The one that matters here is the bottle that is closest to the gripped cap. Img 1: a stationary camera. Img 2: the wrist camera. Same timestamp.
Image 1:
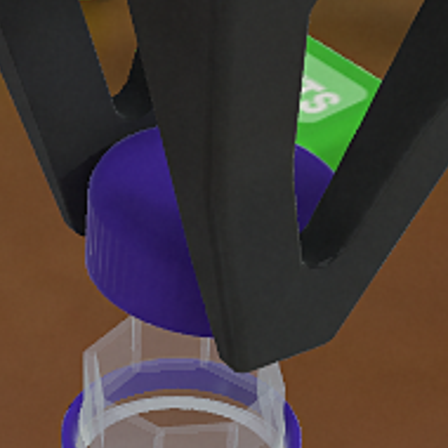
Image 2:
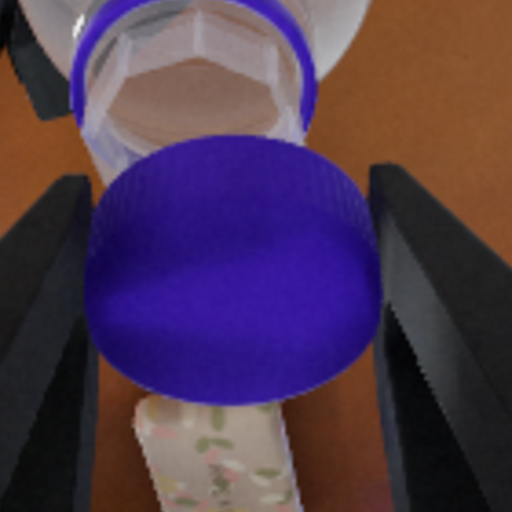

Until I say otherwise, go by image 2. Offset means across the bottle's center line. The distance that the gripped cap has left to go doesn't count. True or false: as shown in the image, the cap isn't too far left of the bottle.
True
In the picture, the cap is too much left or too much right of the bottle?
Too much right
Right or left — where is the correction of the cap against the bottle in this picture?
Left
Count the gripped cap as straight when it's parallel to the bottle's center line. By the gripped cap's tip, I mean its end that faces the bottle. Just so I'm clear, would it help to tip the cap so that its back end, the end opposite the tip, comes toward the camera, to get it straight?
Yes
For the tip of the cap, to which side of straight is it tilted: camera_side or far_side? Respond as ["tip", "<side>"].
["tip", "camera_side"]
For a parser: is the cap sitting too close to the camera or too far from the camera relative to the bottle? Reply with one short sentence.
It is too far from the camera.
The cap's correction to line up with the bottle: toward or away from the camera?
Toward
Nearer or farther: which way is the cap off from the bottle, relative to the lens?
Farther
